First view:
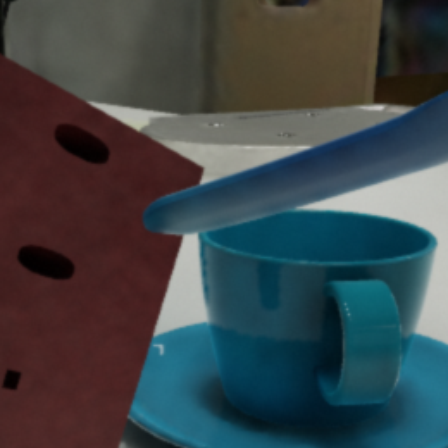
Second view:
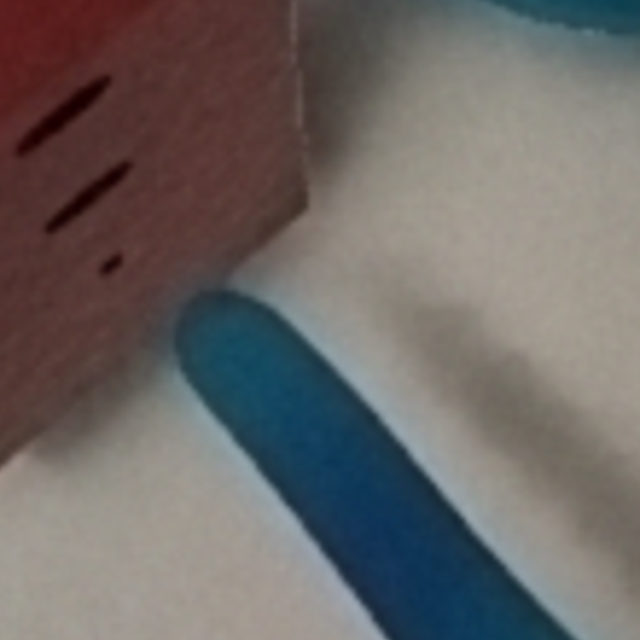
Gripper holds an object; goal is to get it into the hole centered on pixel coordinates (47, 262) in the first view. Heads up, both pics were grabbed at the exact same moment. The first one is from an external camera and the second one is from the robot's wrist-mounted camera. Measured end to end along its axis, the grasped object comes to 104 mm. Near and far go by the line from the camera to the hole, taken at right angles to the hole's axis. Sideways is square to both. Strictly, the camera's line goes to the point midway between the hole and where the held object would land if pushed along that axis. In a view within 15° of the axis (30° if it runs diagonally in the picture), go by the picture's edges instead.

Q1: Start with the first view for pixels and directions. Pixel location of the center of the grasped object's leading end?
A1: (151,225)

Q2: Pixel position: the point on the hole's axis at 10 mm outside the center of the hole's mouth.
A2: (88,274)

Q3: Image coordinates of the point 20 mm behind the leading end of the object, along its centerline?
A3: (255,193)

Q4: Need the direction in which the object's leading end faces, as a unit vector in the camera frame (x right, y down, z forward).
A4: [-0.72, 0.11, 0.68]

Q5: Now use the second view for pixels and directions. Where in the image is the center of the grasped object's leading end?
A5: (195,303)

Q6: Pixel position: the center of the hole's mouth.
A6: (89,196)

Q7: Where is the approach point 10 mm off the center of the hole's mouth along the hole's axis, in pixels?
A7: (146,257)

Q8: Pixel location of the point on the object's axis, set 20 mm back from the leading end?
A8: (300,428)

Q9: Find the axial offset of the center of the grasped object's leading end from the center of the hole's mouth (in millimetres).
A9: 21

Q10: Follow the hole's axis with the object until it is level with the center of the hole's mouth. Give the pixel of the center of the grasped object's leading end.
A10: (68,167)

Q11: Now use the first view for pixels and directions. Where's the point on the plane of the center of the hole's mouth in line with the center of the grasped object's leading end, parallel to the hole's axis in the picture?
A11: (58,205)

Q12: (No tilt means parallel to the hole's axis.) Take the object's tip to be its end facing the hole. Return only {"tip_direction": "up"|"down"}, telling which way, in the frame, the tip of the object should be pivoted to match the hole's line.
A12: {"tip_direction": "up"}

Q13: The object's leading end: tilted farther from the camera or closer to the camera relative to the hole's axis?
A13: Farther

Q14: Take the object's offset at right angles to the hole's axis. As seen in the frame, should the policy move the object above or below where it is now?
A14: Below

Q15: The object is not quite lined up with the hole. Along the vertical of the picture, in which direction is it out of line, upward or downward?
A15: Upward

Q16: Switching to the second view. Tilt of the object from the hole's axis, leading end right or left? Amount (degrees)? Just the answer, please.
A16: 2 deg right
